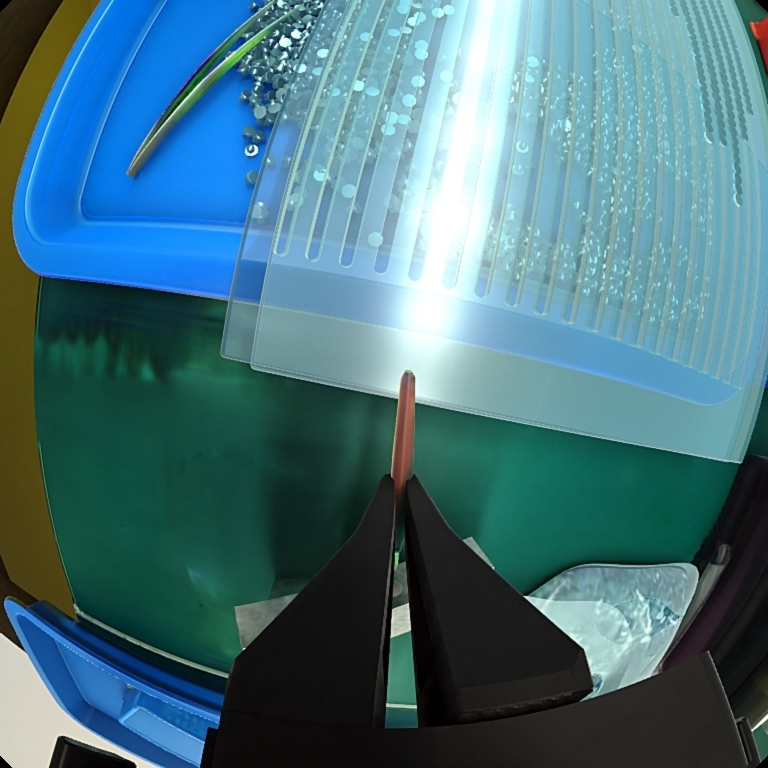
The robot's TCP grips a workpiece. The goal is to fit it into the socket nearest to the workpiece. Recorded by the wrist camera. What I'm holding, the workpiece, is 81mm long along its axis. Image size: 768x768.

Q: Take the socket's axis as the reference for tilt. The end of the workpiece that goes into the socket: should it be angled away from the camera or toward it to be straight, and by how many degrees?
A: Away from the camera, 1.8°
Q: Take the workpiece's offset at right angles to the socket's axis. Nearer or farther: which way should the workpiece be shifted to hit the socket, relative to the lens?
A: Nearer
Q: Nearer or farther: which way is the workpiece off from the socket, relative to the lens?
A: Farther
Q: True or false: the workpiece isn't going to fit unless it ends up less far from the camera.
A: True
